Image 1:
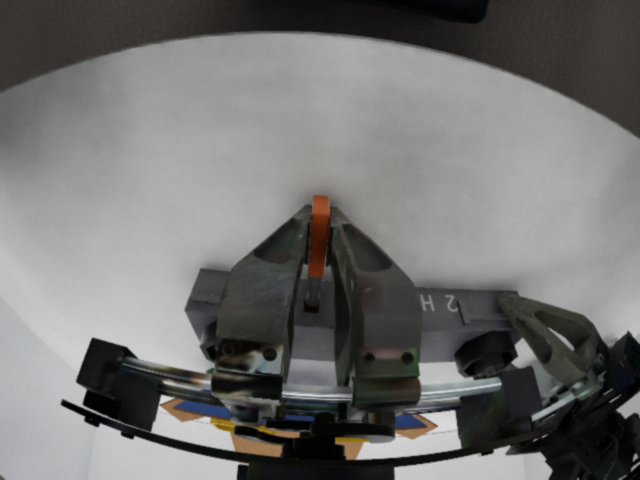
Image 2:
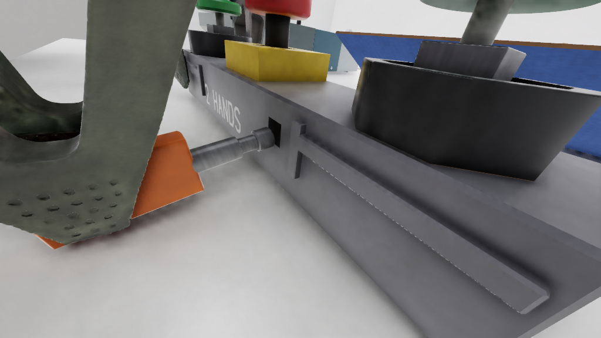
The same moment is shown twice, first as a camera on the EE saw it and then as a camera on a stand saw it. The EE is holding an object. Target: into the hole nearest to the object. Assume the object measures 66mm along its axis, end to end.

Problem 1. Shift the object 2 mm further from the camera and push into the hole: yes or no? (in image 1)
No. That move goes the wrong way. Tilt the object's back end 8° nearer to the camera, pivoting on its leading end. Move the object 2 mm nearer to the camera. Then guide it straight in.
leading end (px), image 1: (312, 302)
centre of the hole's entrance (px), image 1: (311, 306)
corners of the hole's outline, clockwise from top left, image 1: (304, 299), (319, 300), (319, 313), (303, 312)
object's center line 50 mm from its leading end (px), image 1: (318, 232)
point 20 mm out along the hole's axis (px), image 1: (314, 285)
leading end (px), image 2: (270, 136)
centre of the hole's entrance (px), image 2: (274, 132)
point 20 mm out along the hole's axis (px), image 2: (221, 140)
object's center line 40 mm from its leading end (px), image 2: (152, 174)
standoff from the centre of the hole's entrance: 1 mm
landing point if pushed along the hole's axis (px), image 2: (273, 135)
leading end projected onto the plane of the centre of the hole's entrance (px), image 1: (312, 304)

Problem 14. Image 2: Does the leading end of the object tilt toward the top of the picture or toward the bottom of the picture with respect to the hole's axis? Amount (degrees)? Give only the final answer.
up, 7°

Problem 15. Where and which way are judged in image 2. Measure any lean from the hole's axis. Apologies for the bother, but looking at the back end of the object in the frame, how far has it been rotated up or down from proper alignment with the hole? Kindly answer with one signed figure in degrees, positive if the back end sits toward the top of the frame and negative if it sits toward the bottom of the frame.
-7°
